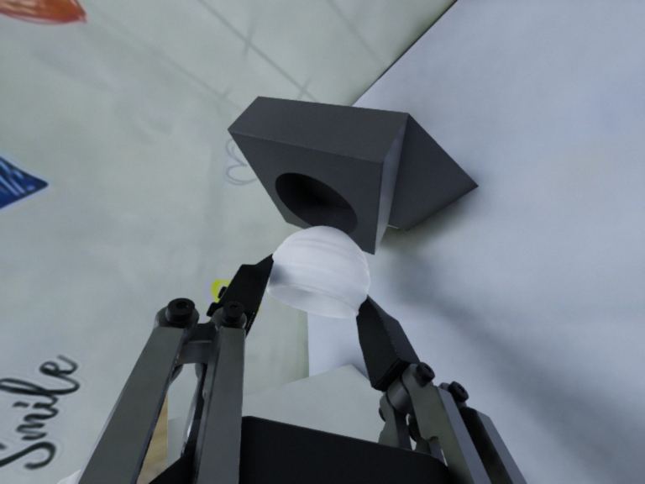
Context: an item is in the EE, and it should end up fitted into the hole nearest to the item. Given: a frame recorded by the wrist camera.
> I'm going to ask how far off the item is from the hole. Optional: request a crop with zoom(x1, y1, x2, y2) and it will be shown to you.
zoom(180, 80, 440, 340)
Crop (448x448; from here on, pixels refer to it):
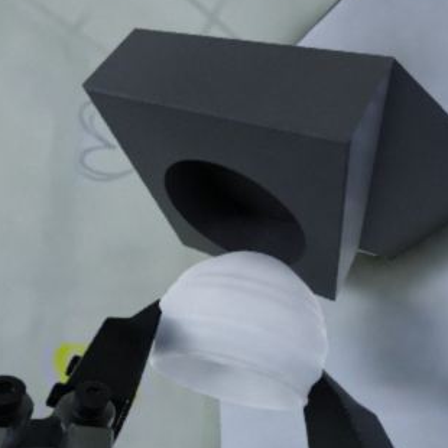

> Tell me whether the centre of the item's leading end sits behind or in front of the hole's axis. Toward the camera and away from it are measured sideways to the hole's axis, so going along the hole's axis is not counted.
in front

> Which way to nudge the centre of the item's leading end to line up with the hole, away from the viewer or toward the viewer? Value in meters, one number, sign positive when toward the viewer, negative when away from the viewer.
-0.0067

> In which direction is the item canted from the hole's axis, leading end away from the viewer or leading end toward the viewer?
away

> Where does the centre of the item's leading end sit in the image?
[257, 273]

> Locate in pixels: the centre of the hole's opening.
[233, 220]

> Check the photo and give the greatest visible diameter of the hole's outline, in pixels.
162 px

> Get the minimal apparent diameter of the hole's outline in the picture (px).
73 px

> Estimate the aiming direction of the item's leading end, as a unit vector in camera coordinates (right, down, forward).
[0.24, -0.84, 0.49]

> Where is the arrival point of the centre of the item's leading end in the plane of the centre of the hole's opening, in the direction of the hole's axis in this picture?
[276, 237]

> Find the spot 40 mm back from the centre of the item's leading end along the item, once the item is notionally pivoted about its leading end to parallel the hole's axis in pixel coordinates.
[207, 366]
